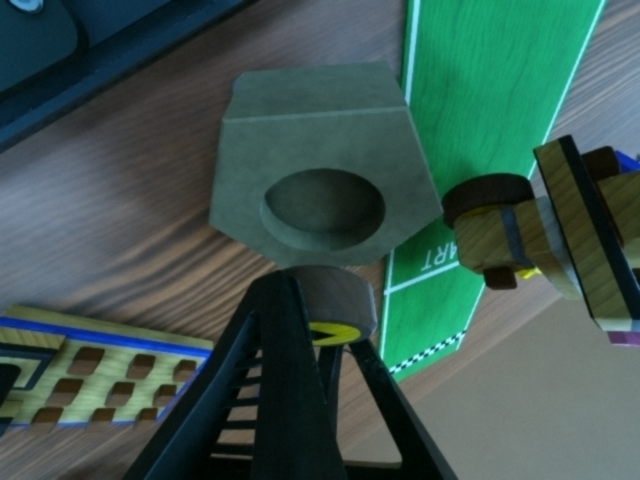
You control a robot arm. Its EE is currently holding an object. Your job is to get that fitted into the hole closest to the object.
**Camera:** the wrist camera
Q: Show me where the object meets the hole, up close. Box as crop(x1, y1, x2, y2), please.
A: crop(200, 110, 470, 380)
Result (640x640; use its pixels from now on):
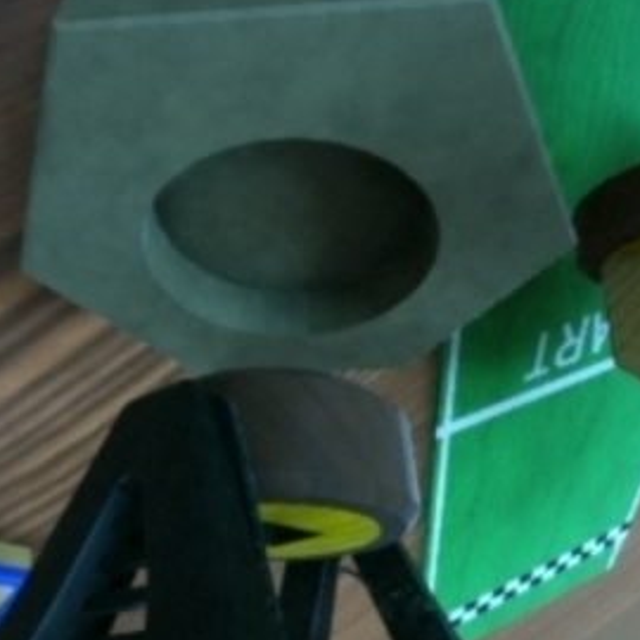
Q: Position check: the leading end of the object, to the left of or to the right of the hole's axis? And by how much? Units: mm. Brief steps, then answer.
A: Leading end at (270, 425), hole at (290, 259)
Gap along the axis ≈ 21.8 mm
Pushed straight in, it lands at (272, 330)
Its miss has a component of 18.2 px to the left
Scale that way ≈ 5.01 px/mm
Offset = 18.2 / 5.01 = 3.6 mm
Answer: left, 3.6 mm
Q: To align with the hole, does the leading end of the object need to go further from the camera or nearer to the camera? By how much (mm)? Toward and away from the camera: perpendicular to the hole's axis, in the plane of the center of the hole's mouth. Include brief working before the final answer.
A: Leading end at (270, 425), hole at (290, 259)
Gap along the axis ≈ 21.8 mm
Pushed straight in, it lands at (272, 330)
Its miss has a component of 71.1 px further from the camera
Scale that way ≈ 2.95 px/mm
Offset = 71.1 / 2.95 = 24.1 mm
Answer: nearer, 24.1 mm
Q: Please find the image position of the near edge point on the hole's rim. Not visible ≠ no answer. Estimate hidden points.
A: (293, 137)
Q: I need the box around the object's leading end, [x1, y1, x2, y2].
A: [141, 362, 400, 467]
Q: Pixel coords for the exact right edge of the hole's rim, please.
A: (436, 259)
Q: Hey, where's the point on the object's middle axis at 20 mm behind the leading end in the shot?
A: (269, 534)
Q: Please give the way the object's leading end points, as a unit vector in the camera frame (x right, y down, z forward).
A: [-0.01, -0.82, 0.58]
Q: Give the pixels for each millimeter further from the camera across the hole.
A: 3.6
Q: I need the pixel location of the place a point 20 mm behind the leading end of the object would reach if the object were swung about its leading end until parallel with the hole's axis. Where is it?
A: (269, 534)
